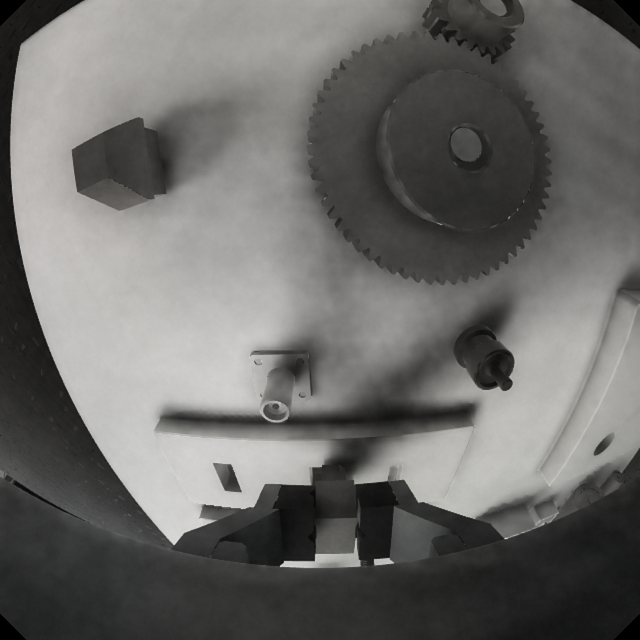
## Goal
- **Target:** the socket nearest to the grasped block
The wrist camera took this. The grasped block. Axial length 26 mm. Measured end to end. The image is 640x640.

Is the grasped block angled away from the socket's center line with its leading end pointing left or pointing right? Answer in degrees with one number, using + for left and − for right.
-0.5
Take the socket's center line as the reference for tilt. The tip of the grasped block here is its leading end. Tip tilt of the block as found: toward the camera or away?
As found, the tip is tilted 9.3° away from the camera.
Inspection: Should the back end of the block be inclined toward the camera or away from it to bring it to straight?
The back end should be inclined 9.3° away from the camera.
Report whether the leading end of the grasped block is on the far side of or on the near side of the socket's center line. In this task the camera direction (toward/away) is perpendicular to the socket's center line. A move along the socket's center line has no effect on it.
near side
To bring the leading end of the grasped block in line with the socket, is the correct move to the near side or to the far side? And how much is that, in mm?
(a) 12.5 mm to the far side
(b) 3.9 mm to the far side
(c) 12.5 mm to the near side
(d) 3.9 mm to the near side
b
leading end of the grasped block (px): (333, 480)
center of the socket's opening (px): (323, 481)
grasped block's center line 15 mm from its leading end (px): (334, 511)
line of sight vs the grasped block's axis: 45.8°
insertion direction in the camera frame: [0.00, -0.41, 0.91]
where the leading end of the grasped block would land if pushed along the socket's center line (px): (333, 475)
